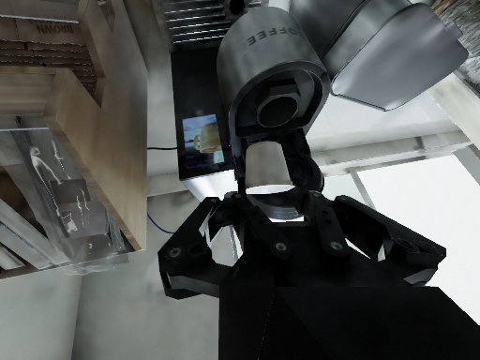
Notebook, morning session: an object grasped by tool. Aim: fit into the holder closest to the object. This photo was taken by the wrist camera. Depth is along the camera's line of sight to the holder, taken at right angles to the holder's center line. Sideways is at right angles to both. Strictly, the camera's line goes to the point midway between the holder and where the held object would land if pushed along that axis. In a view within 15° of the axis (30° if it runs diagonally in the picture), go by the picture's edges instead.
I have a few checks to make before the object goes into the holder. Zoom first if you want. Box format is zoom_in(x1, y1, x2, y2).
zoom_in(190, 90, 340, 240)
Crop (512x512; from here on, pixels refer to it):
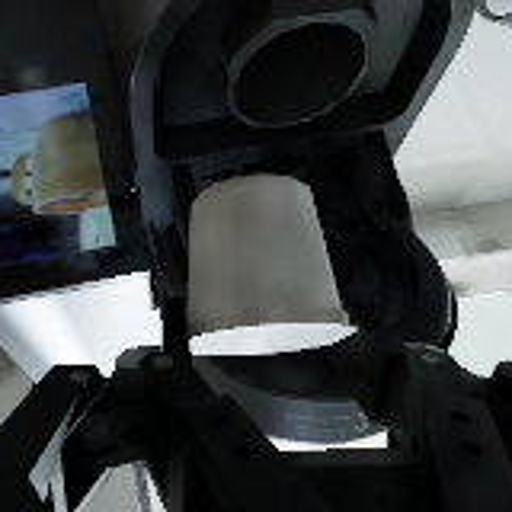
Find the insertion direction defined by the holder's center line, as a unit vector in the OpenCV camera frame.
[-0.21, -0.91, 0.37]
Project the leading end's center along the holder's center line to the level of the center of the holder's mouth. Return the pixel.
[214, 87]
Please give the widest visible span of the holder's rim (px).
141
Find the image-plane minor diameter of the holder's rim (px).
86
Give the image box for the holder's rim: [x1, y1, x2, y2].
[234, 21, 364, 123]
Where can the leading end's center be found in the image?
[250, 200]
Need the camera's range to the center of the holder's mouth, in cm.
21.1 cm
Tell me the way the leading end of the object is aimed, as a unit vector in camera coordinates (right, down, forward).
[-0.07, -0.97, 0.23]
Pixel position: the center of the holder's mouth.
[298, 77]
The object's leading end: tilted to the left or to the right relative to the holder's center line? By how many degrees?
11 deg right
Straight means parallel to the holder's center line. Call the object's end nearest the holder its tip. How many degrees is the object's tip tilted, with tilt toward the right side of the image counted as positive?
11°
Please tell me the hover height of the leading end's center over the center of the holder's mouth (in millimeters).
46
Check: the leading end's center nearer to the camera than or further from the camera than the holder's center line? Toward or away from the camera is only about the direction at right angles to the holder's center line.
Nearer
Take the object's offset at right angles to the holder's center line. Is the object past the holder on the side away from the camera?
No
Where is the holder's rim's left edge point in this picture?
[236, 105]
